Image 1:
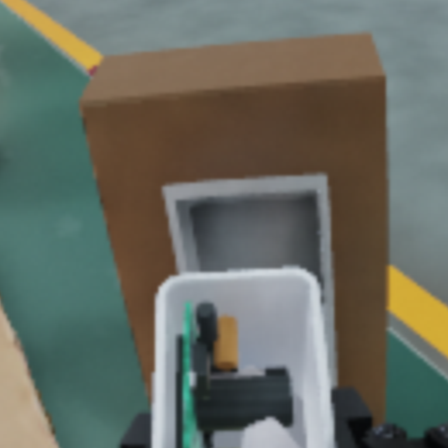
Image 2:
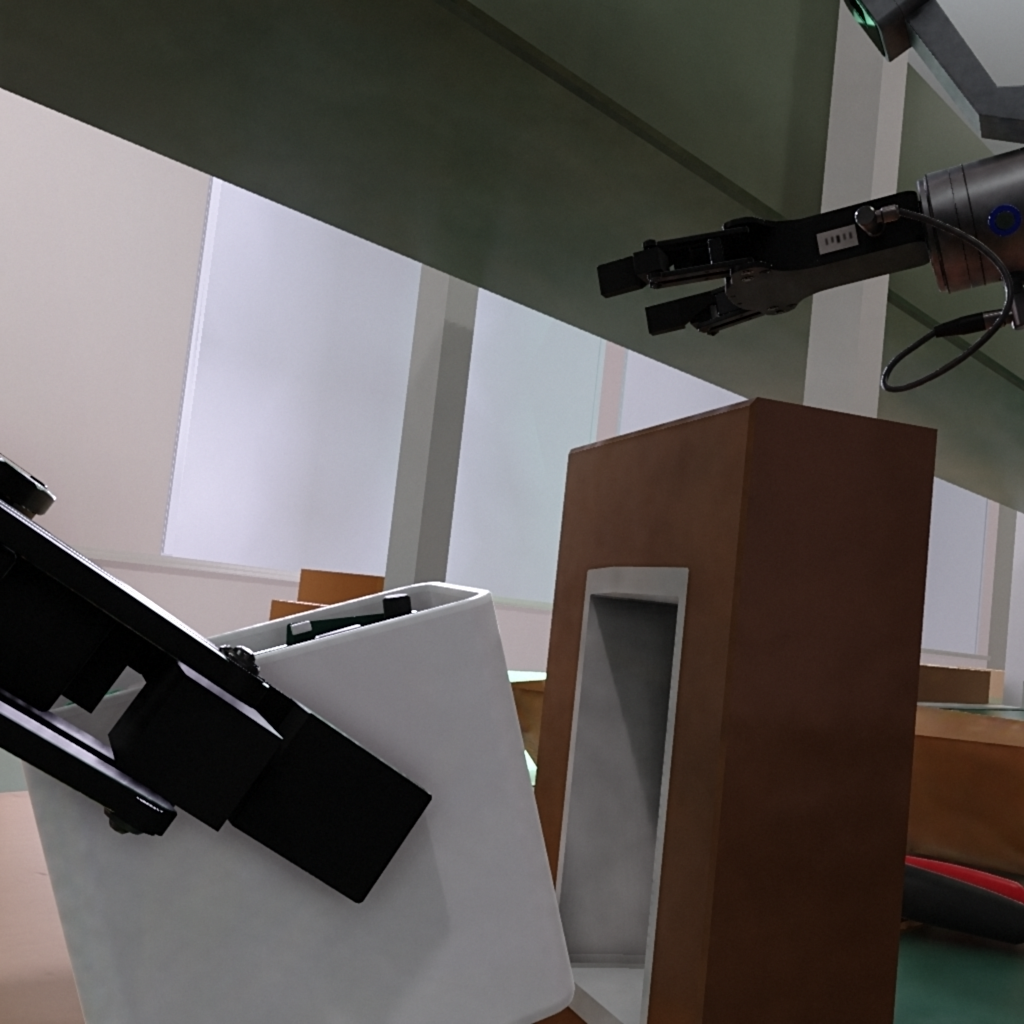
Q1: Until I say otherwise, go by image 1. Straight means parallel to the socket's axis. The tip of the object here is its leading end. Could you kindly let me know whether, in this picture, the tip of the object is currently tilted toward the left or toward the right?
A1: The tip is tilted toward the left.
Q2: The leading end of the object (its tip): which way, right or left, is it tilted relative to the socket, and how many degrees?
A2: Left, 5°
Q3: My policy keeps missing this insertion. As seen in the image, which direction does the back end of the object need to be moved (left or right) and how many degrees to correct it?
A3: Left, 5 degrees
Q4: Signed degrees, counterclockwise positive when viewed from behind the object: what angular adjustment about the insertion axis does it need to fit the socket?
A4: +3
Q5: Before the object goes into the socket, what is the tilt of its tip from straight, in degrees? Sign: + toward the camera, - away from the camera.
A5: +20°
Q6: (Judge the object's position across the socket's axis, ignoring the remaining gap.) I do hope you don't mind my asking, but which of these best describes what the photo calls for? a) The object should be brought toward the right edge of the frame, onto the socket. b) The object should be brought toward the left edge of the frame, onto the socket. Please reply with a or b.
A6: a
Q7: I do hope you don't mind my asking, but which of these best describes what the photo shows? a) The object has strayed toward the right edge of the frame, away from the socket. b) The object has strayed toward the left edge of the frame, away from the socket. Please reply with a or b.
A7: b
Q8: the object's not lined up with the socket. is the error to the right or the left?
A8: to the left
